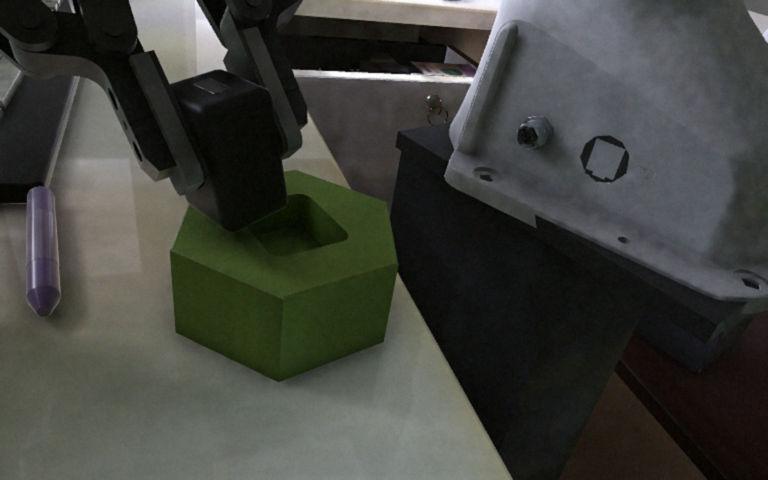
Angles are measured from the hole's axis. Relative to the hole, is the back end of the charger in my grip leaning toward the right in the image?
No

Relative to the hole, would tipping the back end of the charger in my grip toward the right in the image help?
Yes

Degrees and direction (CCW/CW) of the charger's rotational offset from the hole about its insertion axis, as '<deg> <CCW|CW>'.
10.3 CCW

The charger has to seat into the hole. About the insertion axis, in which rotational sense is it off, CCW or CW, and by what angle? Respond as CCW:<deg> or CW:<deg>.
CCW:10.3

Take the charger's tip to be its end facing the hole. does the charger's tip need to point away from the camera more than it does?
no

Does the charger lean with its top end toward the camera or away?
toward

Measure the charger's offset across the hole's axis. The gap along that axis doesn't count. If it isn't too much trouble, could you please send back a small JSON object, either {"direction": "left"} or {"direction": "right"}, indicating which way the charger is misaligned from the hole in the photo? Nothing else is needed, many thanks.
{"direction": "left"}

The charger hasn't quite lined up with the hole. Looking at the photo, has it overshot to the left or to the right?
It has overshot to the left.
